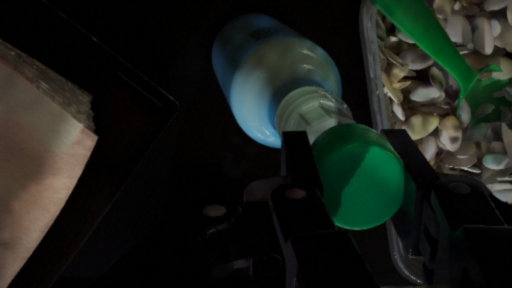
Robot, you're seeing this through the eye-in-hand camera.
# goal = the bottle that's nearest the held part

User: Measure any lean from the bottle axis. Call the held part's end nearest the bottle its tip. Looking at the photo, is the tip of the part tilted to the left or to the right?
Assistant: To the right.
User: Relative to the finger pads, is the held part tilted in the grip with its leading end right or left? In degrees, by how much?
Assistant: 0.3 deg right
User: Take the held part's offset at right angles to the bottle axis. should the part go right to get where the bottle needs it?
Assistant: no
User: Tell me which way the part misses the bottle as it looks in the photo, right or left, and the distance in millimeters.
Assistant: Right, 1 millimeter
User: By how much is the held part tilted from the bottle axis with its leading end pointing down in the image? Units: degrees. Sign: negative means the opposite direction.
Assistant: +2.4
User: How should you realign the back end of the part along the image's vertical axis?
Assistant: Tilt it down
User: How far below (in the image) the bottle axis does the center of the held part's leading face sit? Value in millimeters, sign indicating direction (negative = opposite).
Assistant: +1
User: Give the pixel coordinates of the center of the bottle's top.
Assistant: (331, 146)
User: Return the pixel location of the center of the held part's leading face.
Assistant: (347, 164)
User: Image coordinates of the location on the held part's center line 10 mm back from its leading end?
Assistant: (354, 176)
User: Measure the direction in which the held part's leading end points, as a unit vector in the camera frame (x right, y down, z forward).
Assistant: [-0.03, -0.29, 0.96]
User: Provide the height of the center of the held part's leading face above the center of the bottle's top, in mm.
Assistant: 13
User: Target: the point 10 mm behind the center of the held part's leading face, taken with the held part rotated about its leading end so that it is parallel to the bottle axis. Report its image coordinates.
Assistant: (359, 177)
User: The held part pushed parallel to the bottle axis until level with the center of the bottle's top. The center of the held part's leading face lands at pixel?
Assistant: (335, 149)
